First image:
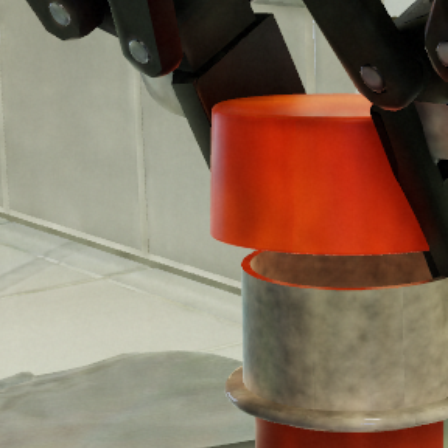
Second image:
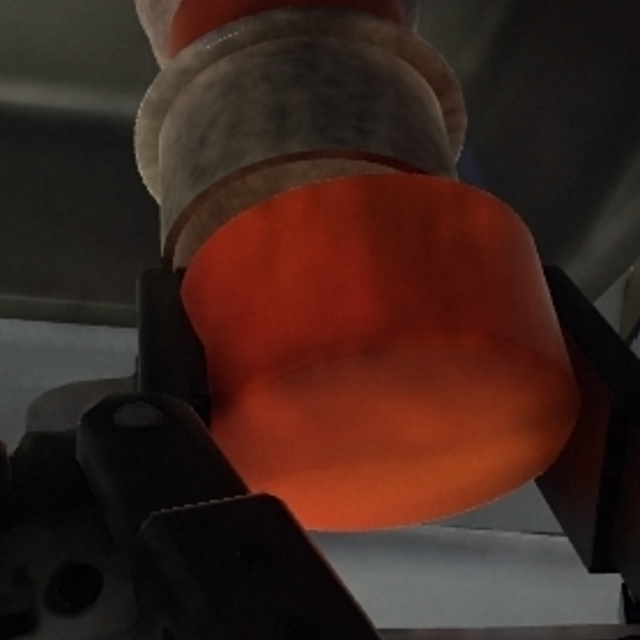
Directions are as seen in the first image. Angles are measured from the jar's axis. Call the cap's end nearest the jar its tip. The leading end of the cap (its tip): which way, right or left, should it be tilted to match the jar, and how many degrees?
Right, 3°
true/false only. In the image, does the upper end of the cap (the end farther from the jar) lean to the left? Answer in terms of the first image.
false
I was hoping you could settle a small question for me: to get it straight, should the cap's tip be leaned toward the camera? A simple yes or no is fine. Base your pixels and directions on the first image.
No
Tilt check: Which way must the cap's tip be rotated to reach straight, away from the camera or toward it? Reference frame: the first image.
The tip must be rotated 5° away from the camera.
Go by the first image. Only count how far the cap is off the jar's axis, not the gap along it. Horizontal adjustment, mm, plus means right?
2.8 mm
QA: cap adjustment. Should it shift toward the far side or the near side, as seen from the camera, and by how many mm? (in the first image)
Near side, 3.6 mm
